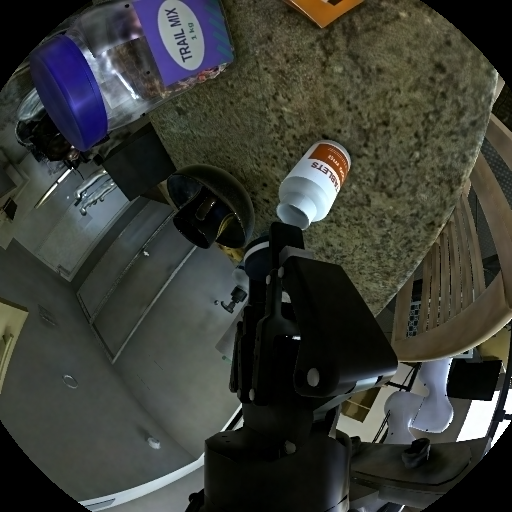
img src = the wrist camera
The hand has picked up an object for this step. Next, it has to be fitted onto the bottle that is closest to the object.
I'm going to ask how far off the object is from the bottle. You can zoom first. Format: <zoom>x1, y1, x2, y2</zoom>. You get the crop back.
<zoom>210, 160, 360, 310</zoom>
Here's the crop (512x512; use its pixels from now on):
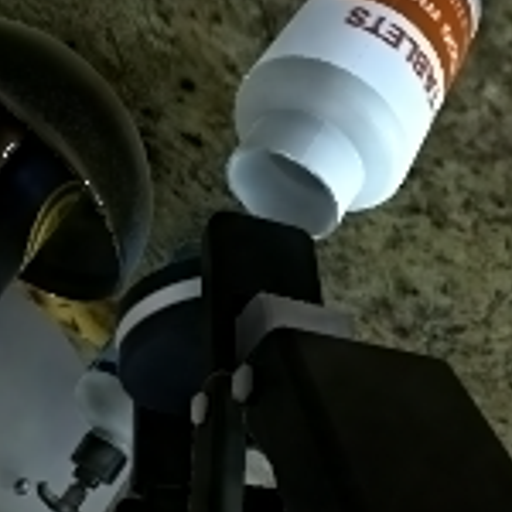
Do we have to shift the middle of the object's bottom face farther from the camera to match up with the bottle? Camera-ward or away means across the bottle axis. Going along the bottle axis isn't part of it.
yes
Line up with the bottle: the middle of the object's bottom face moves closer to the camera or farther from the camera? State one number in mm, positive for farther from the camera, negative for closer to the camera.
7
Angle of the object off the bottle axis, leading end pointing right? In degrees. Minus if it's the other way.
-34
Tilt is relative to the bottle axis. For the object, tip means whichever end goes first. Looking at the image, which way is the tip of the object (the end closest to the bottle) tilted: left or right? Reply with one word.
left
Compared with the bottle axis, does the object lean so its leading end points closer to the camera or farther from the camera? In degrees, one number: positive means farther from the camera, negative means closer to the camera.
19
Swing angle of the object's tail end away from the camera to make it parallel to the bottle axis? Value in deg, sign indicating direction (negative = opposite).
19
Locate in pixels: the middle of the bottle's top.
(281,195)
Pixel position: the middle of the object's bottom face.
(206,314)
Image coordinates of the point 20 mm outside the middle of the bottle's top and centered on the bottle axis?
(243,252)
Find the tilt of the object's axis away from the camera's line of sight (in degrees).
55°
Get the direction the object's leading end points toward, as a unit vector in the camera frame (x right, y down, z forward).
[-0.10, -0.82, 0.57]
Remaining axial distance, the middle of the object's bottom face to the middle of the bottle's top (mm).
42 mm
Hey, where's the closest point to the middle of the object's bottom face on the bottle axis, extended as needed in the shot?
(197,324)
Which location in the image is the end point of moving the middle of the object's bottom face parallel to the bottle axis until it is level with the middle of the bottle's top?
(292,182)
